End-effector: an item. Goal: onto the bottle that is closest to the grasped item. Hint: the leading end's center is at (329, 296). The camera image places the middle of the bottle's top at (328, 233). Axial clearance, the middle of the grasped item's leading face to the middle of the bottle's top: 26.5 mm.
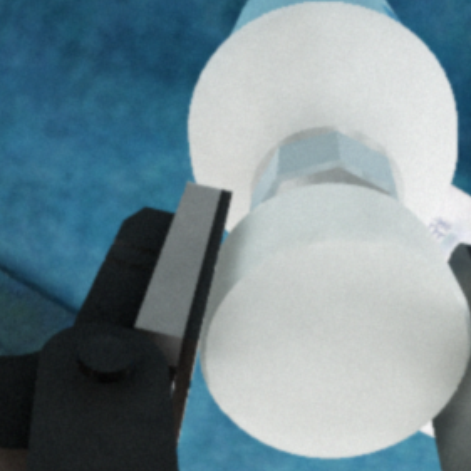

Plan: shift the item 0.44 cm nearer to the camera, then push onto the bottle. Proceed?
Not yet. That move goes the wrong way. Tilt the item's tail end 3 degrees to the left and 6 degrees further from the camera, pivoting on its leading end. Shift the item 0.44 cm further from the camera. Then guide it straight on.

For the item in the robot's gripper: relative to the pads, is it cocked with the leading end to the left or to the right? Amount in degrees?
1 degree left
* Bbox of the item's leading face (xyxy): [209, 183, 446, 391]
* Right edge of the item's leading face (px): (446, 286)
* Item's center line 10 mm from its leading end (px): (334, 331)
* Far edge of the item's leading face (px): (333, 391)
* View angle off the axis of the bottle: 30 degrees
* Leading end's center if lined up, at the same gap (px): (332, 319)
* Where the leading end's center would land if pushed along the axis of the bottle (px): (325, 213)
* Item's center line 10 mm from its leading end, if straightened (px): (330, 337)
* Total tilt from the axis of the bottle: 6 degrees
